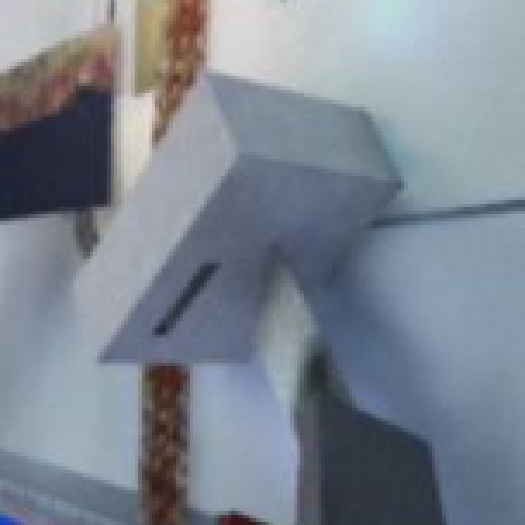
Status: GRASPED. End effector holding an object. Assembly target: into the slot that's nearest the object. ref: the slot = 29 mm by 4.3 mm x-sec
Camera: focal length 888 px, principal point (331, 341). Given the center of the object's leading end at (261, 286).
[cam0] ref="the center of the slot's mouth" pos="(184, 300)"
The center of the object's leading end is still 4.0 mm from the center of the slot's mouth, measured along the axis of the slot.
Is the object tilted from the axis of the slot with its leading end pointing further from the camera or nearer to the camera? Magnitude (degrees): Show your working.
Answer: If it were straight, the object would be seen about 59° from end-on
It's seen about 45° from end-on
Its back end leans 59 - 45 = 14° nearer to the camera, so its leading end points further from the camera
=> further, 14°
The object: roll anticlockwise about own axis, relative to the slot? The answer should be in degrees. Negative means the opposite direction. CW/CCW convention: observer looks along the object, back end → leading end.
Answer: 14
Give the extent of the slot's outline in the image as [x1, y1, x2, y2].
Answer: [154, 262, 217, 335]
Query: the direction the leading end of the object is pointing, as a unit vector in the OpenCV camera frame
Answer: [-0.30, -0.71, 0.64]
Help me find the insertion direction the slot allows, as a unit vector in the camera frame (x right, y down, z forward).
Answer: [-0.35, -0.83, 0.44]
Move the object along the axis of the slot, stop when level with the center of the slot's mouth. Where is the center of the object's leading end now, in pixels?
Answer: (255, 273)
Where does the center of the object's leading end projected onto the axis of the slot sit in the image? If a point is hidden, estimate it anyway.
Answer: (189, 315)
